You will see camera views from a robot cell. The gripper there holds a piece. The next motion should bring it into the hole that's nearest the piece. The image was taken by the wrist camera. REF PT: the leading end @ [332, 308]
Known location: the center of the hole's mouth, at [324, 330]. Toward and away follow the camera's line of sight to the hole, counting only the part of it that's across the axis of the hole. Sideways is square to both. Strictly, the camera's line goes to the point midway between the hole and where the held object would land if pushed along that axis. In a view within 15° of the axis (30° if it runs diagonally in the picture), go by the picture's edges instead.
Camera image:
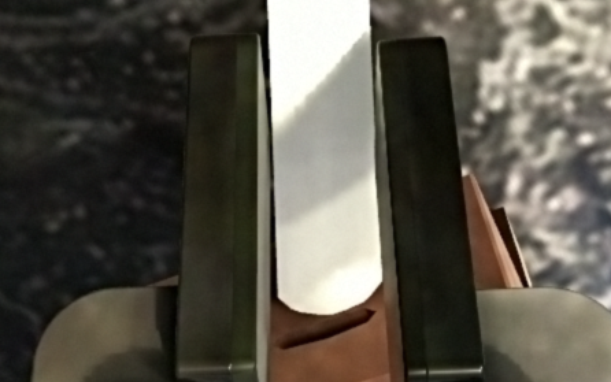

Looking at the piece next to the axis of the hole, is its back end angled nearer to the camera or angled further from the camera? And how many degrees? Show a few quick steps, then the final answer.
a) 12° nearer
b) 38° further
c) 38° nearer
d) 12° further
Leading end at [332, 308]
50 mm back along its center line: [311, 77]
If it were straight, that would be at [178, 62]
The difference has a component of 68.5 px nearer to the camera
At about 6.87 px/mm, that's 68.5 / 6.87 = 10.0 mm
Its back end leans asin(10.0 / 50) = 12° that way, so its leading end points further from the camera
Answer: a
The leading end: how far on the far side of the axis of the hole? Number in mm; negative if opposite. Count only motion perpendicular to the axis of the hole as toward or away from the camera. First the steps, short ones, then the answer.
Leading end at [332, 308], hole at [324, 330]
Gap along the axis ≈ 0.9 mm
Pushed straight in, it lands at [334, 312]
Its miss has a component of 9.3 px further from the camera
Scale that way ≈ 6.56 px/mm
Offset = 9.3 / 6.56 = 1.4 mm
Answer: 1.4
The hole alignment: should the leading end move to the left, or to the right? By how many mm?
Left, 2.4 mm
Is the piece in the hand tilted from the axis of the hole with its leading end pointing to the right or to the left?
Left
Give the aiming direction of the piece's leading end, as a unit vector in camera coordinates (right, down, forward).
[0.13, 0.61, 0.78]
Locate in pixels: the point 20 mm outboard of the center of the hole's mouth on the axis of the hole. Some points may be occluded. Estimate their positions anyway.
[268, 244]
